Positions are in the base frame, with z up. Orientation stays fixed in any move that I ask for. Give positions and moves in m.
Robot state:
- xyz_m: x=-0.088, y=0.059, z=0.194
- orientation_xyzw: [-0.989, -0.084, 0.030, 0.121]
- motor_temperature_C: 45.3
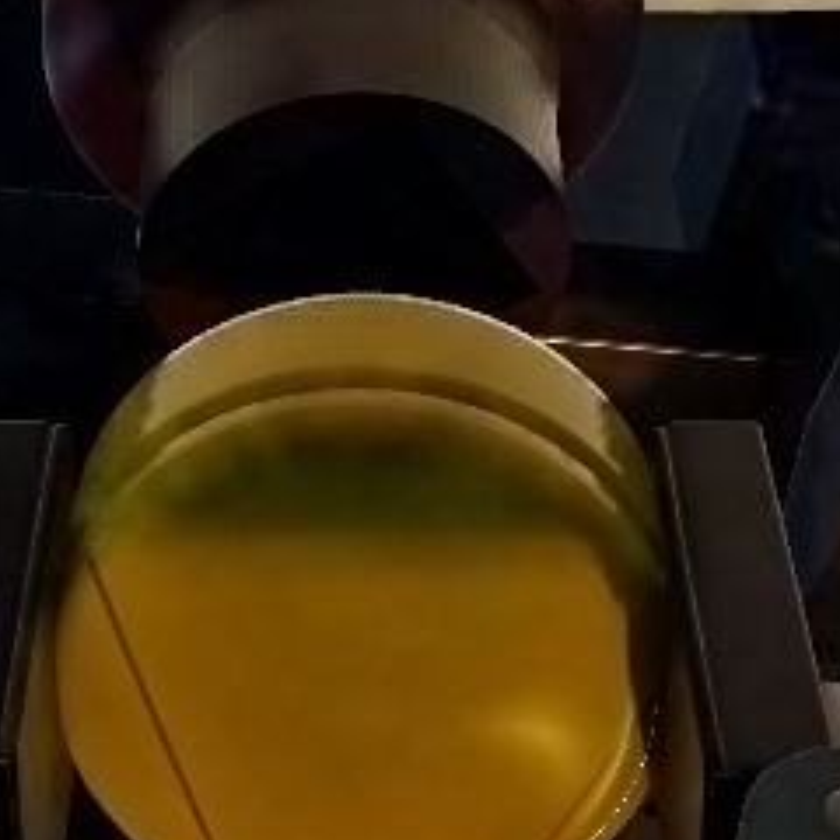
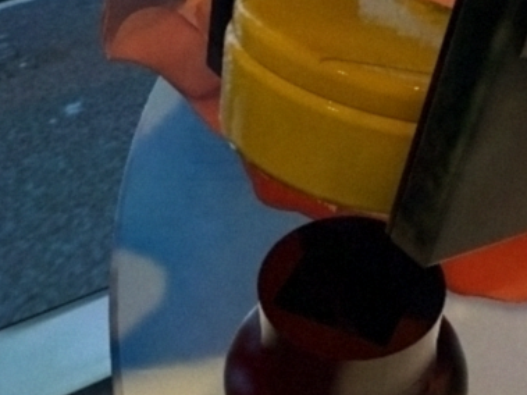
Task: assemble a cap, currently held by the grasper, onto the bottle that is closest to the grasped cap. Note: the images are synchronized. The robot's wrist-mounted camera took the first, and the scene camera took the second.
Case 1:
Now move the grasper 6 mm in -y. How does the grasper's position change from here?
x=0.000, y=-0.006, z=0.000

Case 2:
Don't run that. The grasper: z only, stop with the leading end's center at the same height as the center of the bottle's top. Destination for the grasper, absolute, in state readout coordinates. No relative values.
x=-0.088, y=0.059, z=0.163
